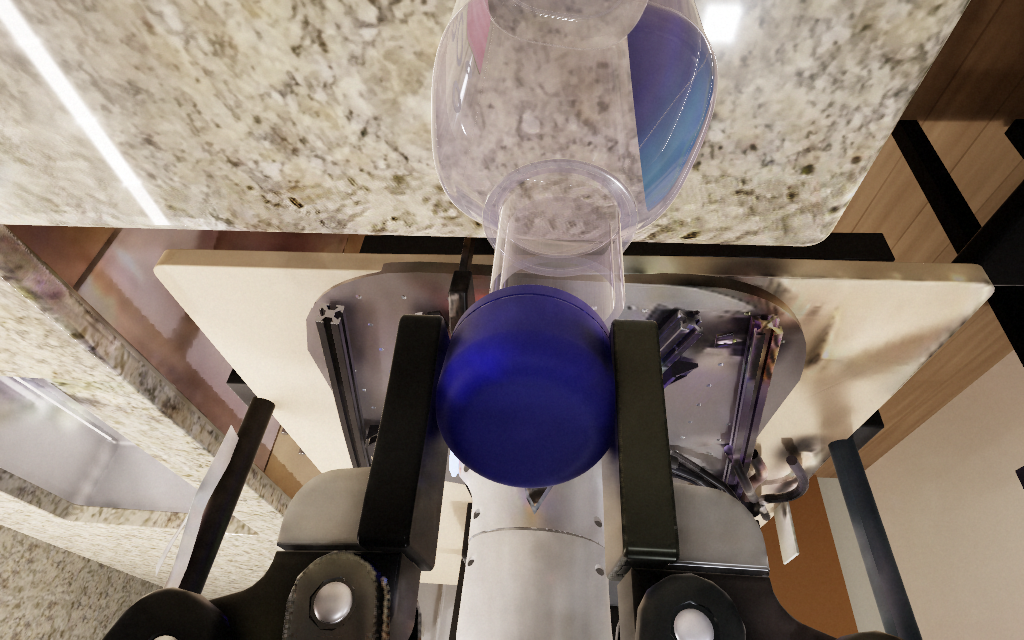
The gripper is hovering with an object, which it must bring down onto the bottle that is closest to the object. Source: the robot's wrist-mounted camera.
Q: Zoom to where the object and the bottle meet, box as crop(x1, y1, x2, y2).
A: crop(410, 220, 770, 580)
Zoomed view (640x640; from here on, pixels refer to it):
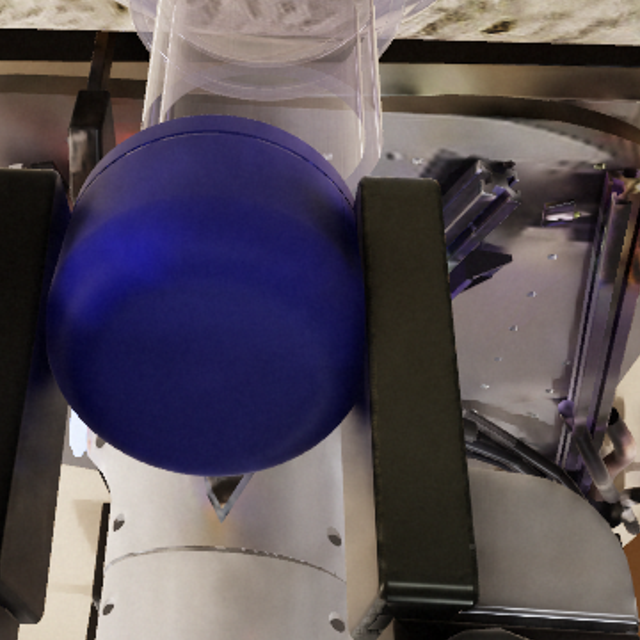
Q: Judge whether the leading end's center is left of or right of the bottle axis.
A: Left
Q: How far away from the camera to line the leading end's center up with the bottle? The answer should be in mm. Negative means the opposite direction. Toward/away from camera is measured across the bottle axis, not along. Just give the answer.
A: -6.1
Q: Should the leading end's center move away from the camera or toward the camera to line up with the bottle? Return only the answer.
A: Toward
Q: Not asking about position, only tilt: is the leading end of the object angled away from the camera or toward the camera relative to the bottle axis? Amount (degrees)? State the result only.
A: Away, 26°
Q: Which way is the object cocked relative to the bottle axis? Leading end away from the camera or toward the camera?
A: Away
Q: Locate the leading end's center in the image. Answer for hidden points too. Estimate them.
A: [215, 247]
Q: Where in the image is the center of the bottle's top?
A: [260, 145]
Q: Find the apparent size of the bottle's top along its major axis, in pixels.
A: 243 px
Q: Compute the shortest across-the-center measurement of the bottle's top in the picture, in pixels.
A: 151 px
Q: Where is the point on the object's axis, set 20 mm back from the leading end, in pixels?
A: [204, 369]
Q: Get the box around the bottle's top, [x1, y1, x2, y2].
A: [141, 60, 384, 213]
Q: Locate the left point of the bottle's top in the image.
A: [139, 139]
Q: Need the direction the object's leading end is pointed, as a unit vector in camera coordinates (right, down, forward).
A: [0.08, -0.46, 0.88]
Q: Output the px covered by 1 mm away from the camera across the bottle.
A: 6.0
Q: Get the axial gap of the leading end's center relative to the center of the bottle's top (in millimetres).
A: 9.0 mm
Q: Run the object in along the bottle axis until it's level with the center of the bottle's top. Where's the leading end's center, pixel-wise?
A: [219, 178]
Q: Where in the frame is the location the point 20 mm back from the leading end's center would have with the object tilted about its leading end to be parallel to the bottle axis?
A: [203, 429]
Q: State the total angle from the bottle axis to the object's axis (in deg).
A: 26°
